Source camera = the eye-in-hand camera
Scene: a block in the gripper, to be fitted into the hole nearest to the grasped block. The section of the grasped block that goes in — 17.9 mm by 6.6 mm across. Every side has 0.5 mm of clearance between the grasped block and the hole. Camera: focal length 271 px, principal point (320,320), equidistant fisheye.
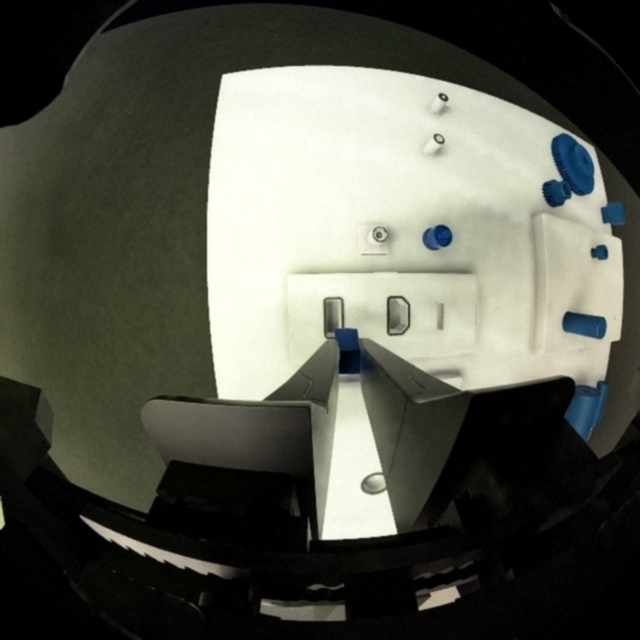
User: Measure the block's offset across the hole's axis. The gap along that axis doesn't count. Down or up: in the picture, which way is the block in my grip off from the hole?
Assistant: down
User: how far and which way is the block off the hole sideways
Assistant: 3.2 mm right
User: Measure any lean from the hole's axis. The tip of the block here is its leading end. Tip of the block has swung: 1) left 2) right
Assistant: 2
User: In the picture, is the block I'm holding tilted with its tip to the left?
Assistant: No
